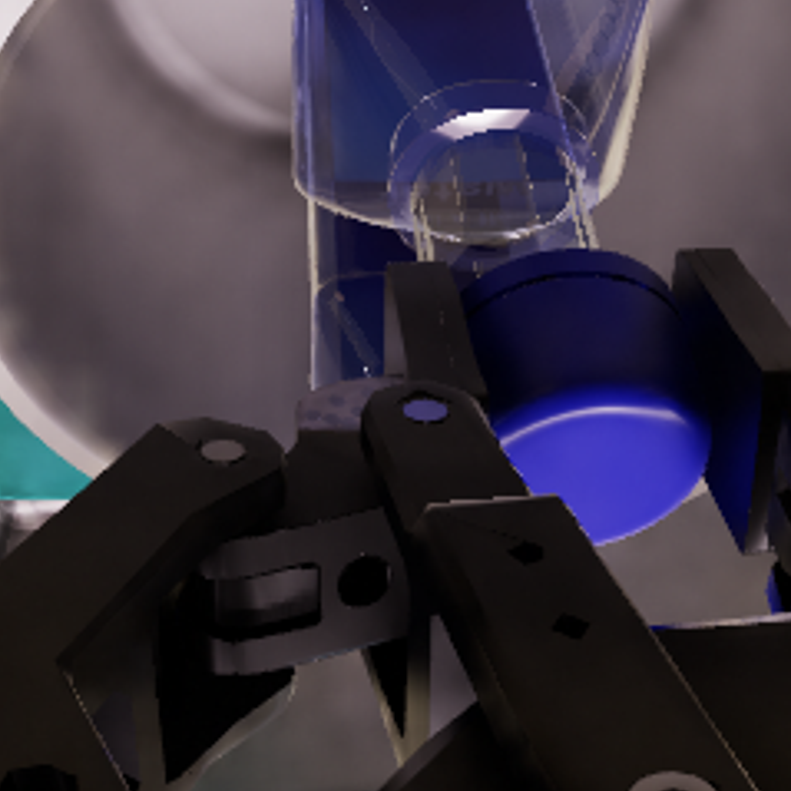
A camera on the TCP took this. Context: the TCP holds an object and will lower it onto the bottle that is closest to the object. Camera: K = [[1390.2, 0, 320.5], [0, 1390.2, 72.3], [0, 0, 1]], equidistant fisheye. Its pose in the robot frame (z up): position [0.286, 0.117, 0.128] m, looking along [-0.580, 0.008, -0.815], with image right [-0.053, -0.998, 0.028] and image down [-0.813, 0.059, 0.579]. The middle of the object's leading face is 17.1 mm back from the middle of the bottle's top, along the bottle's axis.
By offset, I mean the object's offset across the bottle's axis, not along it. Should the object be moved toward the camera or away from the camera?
away from the camera
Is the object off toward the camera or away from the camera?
toward the camera
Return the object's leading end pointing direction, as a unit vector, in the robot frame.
[-0.02, 0.00, -1.00]
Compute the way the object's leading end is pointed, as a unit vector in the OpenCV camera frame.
[-0.03, -0.56, 0.83]
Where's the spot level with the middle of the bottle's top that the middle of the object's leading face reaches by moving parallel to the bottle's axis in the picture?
(537, 250)
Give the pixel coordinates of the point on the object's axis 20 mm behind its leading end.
(582, 464)
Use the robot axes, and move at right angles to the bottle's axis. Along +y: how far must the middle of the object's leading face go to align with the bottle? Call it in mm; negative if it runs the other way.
2.9
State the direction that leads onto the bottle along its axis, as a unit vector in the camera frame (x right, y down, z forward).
[-0.03, -0.58, 0.81]
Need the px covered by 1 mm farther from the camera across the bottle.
5.1
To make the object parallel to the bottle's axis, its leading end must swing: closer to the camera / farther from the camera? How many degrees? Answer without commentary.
closer, 1.1 deg
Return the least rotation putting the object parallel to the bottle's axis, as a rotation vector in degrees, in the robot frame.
[0, -1, 0]
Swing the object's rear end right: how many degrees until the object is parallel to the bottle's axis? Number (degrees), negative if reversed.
-0.2
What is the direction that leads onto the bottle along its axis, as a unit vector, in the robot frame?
[0.00, 0.00, -1.00]
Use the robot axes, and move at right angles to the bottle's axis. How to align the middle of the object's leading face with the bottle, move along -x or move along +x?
-x
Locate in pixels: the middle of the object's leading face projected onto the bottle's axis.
(530, 385)
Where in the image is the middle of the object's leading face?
(557, 342)
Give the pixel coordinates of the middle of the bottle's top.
(513, 293)
